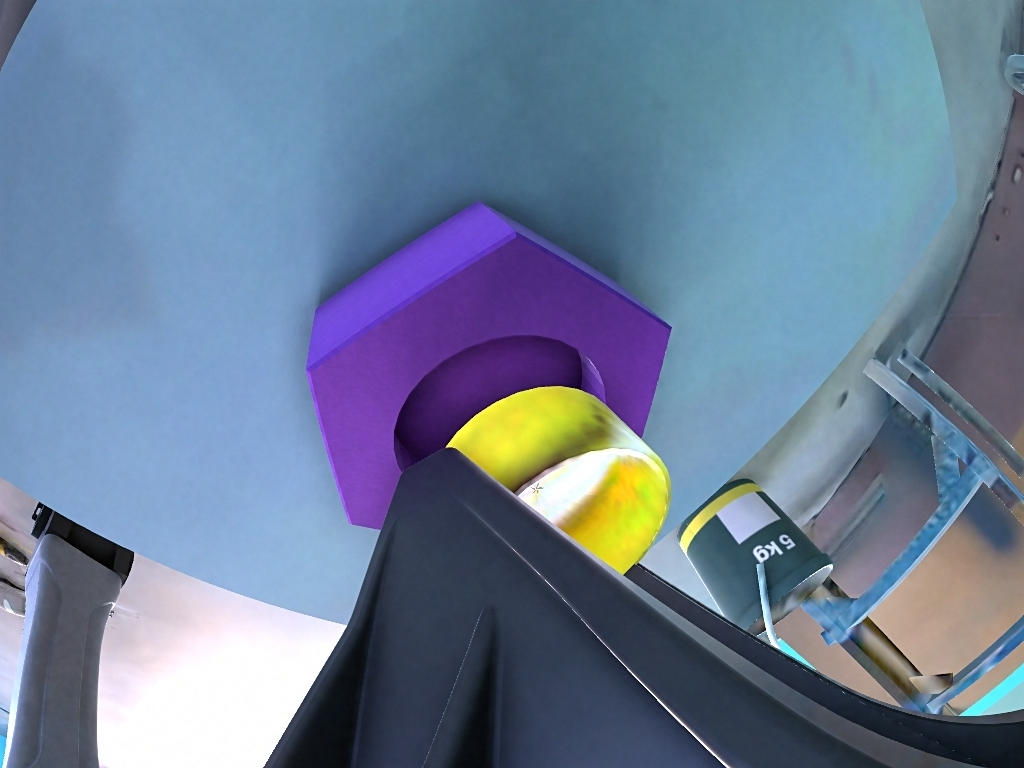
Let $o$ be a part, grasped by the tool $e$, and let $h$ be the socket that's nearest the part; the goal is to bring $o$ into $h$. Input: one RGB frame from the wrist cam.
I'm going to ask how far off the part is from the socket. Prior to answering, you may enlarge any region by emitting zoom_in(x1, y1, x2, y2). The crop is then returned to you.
zoom_in(340, 210, 700, 570)
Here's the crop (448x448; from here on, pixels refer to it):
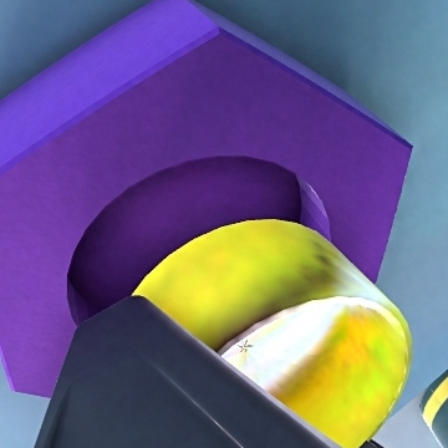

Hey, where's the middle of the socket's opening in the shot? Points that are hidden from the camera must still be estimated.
[205, 278]

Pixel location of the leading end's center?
[236, 336]

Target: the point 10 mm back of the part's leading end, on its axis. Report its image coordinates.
[267, 378]

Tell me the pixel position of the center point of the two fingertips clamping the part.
[205, 366]

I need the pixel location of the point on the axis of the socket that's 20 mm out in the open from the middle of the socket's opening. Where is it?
[254, 384]

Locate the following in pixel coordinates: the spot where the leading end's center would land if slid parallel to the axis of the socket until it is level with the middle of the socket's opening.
[224, 309]

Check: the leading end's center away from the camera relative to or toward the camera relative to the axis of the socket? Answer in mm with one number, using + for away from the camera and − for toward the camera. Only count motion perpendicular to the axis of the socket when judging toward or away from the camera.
+7.7

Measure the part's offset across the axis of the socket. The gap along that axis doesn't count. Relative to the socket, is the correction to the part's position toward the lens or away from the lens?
Toward the lens

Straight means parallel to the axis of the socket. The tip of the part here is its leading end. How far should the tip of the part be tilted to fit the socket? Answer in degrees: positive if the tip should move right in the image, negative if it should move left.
+7°

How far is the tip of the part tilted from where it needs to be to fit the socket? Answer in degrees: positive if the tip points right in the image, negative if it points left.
-7°

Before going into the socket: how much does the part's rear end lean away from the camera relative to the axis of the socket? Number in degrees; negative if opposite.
-7

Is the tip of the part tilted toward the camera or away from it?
away

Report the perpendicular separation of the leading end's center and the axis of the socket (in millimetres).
7.8
